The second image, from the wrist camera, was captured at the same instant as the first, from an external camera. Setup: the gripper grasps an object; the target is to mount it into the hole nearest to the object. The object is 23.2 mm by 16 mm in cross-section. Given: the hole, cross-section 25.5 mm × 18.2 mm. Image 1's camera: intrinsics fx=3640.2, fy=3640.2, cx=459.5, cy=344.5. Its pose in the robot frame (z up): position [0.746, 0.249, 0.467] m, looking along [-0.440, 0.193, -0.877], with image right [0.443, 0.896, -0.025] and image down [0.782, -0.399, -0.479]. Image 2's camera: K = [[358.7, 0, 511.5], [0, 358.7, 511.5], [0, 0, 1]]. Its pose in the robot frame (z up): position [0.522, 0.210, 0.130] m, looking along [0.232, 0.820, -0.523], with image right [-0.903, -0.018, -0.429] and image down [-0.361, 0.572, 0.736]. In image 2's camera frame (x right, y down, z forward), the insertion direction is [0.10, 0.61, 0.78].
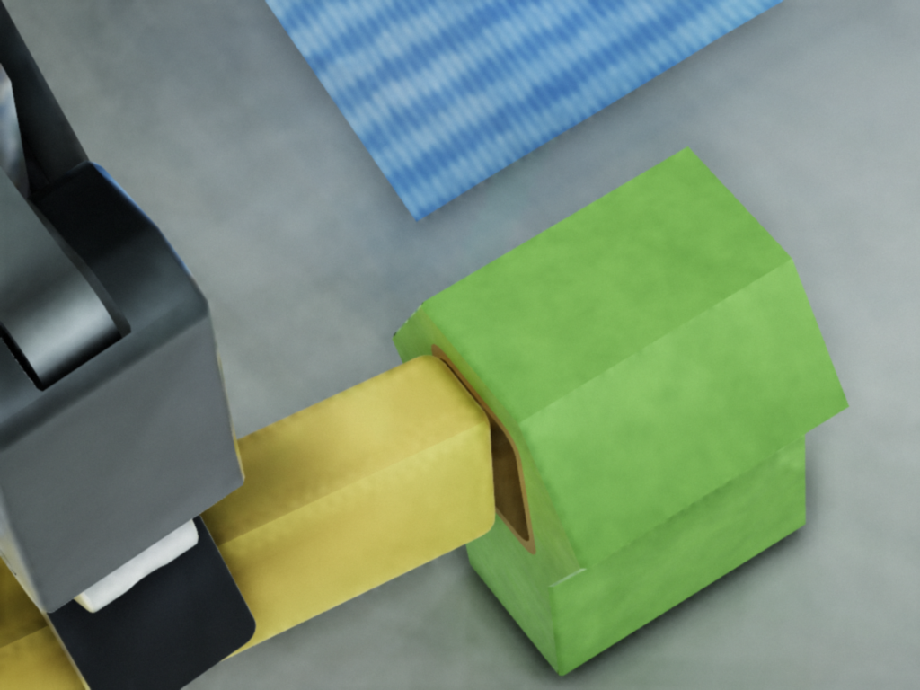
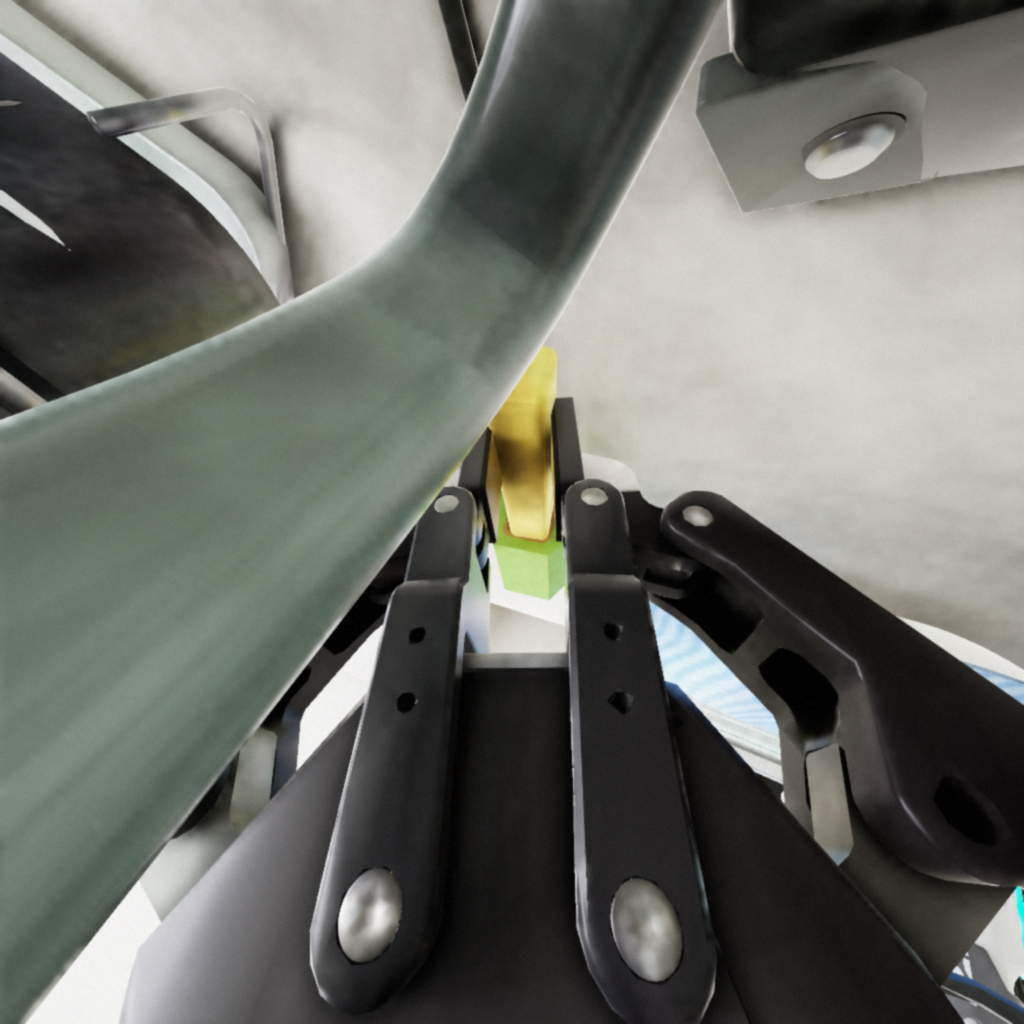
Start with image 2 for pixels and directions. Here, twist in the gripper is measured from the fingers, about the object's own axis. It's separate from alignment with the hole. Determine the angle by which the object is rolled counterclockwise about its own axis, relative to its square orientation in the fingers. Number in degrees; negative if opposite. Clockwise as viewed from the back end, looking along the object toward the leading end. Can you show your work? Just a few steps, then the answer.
Across its leading end, its midline runs from (516, 514) to (550, 518)
Square in the fingers, that would run from (515, 517) to (550, 515)
So it's rolled about 11° clockwise
Final answer: -11
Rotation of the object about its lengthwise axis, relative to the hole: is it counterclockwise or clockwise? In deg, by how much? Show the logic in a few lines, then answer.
Across its leading end, its midline runs from (516, 514) to (550, 518)
Matched to the hole, that would run from (516, 512) to (550, 520)
So it's rolled about 5° counterclockwise
Final answer: counterclockwise, 5°
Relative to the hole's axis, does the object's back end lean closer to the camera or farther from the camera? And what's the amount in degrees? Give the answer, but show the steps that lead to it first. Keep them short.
Leading end at (533, 516)
50 mm back along its center line: (526, 435)
If it were straight, that would be at (525, 421)
The difference has a component of 13.0 px closer to the camera
At about 2.06 px/mm, that's 13.0 / 2.06 = 6.3 mm
Its back end leans asin(6.3 / 50) = 7° that way, so its leading end points farther from the camera
Final answer: closer, 7°
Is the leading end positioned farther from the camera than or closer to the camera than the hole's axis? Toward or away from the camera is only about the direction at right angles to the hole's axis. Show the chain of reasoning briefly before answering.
Image 2: leading end at (533, 516), hole at (532, 512)
Image 1: leading end at (469, 437), hole at (484, 450)
Let g be the gap along the axis, d the offset away from image 2's camera, and s the offset to the right in image 2
s ≈ 0.0 mm
In image 2 it looks -1.7 mm out along the axis: 0.61 g + 0.79 d = -1.7
In image 1 it looks 0.7 mm out along the axis: 0.97 g + 0.15 d + 0.18 s = 0.7
Solving: g = 1.2 mm, d = -3.1 mm
Final answer: closer
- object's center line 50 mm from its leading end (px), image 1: (127, 598)
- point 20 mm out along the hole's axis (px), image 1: (355, 528)
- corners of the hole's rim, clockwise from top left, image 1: (435, 349), (513, 442), (531, 550), (456, 458)
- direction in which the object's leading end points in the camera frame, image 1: [0.86, -0.40, 0.32]
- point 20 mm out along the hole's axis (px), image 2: (530, 481)
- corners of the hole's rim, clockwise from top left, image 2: (521, 487), (559, 494), (546, 540), (504, 531)
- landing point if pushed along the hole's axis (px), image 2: (533, 518)
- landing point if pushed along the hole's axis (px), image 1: (477, 433)
